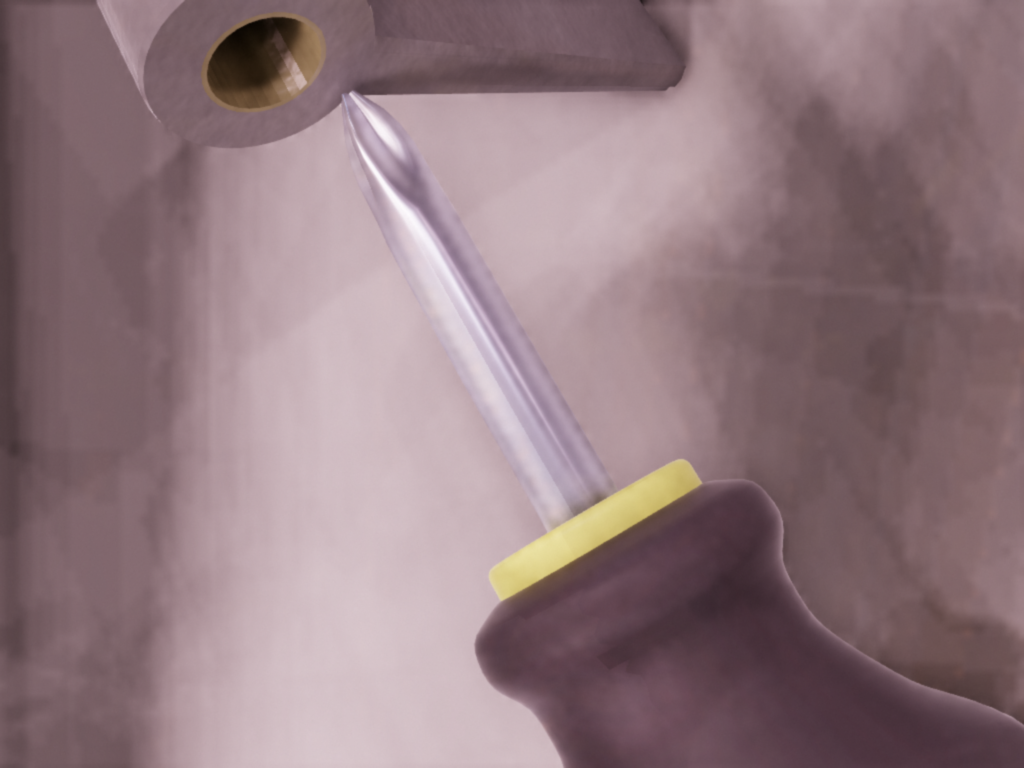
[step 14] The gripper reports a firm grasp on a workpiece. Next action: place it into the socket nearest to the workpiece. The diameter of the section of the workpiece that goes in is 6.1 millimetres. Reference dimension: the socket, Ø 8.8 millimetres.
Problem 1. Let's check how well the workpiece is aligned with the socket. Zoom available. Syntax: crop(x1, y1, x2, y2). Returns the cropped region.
crop(130, 0, 550, 420)
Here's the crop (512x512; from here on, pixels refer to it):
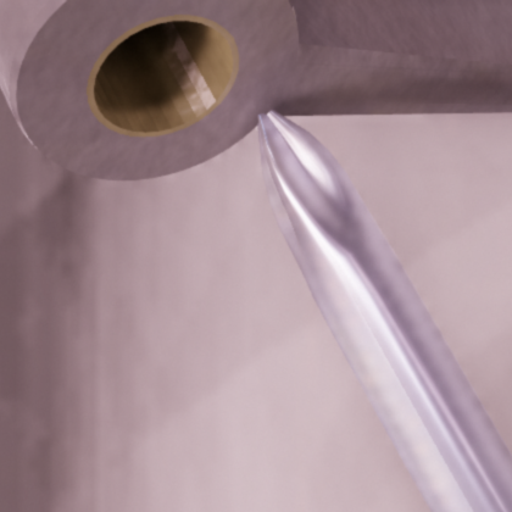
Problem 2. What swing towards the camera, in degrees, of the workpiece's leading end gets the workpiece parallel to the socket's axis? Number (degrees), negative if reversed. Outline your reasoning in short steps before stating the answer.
If it were straight, the workpiece would be seen about 54° from end-on
It's seen about 57° from end-on
Its back end leans 57 - 54 = 3° farther from the camera, so its leading end points closer to the camera
Answer: -3
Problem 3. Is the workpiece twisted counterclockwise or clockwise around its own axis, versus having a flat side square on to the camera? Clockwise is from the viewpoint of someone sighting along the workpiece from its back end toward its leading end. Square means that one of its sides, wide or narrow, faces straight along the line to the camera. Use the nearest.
clockwise
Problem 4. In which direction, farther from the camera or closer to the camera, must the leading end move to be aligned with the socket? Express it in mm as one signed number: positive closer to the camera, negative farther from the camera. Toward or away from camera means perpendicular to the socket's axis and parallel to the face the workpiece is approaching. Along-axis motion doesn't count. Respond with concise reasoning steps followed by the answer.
Leading end at (265, 118), socket at (165, 79)
Gap along the axis ≈ 0.8 mm
Pushed straight in, it lands at (260, 109)
Its miss has a component of 70.6 px farther from the camera
Scale that way ≈ 10.56 px/mm
Offset = 70.6 / 10.56 = 6.7 mm
Answer: +6.7
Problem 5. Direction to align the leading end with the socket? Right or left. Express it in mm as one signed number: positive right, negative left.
-4.4
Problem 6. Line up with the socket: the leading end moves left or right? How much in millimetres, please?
left, 4.4 mm
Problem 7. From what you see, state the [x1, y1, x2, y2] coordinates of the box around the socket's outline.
[94, 20, 232, 132]
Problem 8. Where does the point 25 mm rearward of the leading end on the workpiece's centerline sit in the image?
(443, 432)
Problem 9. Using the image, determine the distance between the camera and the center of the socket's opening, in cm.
6.9 cm
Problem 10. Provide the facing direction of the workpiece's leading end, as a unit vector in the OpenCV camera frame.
[-0.48, -0.85, 0.19]
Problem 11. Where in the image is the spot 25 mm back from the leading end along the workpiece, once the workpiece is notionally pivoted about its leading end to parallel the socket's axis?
(440, 426)
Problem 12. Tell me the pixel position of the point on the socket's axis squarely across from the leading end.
(171, 89)
